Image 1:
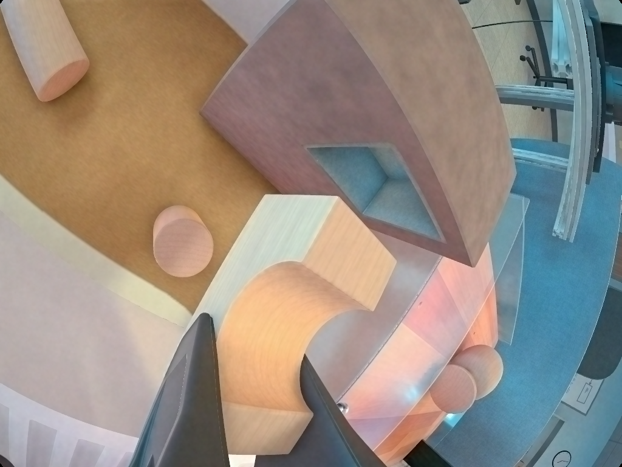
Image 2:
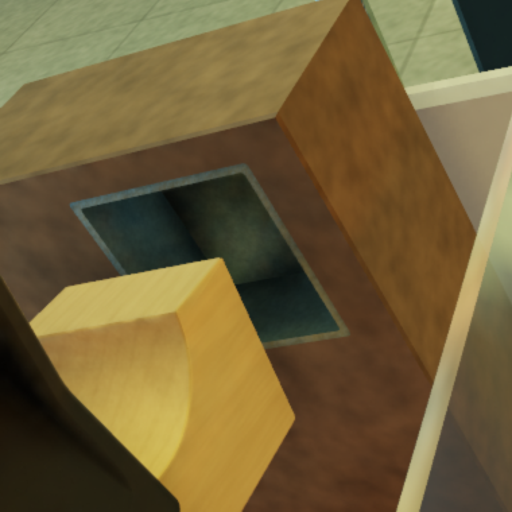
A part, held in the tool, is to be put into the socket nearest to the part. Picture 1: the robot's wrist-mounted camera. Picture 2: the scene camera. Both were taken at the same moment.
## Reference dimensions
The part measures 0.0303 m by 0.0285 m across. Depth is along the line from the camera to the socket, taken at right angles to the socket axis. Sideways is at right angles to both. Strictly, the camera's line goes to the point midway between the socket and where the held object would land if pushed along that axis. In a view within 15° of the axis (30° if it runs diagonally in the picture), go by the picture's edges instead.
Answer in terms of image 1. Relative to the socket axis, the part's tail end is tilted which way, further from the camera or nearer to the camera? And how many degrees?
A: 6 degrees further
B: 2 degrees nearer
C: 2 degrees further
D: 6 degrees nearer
D
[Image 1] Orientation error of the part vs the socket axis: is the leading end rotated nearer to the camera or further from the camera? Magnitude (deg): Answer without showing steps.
Further, 6 degrees
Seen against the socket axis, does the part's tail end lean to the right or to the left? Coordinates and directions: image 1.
Right
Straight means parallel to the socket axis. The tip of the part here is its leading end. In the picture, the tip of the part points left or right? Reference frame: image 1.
left
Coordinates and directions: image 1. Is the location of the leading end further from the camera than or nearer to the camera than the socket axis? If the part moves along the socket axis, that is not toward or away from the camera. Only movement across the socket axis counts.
Further
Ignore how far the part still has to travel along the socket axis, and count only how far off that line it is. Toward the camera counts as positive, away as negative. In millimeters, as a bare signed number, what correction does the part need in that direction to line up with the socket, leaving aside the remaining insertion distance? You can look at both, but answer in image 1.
2.6
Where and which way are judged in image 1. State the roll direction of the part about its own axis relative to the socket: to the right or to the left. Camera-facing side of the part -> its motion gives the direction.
Right
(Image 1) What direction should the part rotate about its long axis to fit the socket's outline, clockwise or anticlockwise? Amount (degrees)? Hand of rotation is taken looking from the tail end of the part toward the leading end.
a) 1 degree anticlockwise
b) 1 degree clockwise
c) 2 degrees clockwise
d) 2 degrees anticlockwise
d
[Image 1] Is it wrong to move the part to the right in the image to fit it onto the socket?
No
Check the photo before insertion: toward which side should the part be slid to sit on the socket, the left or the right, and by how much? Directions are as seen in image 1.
The right, 3.4 mm
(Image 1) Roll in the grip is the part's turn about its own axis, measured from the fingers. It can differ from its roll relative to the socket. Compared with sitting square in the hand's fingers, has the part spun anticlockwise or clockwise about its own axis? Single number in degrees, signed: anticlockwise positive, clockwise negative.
-5
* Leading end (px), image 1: (329, 225)
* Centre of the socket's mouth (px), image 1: (372, 190)
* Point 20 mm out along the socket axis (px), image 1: (328, 248)
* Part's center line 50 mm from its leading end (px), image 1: (238, 388)
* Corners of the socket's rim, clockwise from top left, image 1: (305, 147), (391, 147), (441, 240), (361, 214)
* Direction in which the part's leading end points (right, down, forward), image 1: [0.48, -0.84, 0.24]
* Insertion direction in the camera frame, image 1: [0.61, -0.78, 0.13]
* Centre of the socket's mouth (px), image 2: (212, 270)
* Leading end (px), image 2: (182, 352)
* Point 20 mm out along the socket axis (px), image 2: (160, 357)
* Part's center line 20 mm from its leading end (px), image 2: (119, 433)
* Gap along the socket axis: 14.6 mm
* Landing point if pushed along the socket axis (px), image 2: (218, 289)
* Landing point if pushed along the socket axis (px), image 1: (360, 185)
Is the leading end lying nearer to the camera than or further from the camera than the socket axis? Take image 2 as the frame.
Further
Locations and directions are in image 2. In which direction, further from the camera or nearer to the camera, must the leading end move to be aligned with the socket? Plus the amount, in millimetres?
Nearer, 3.5 mm
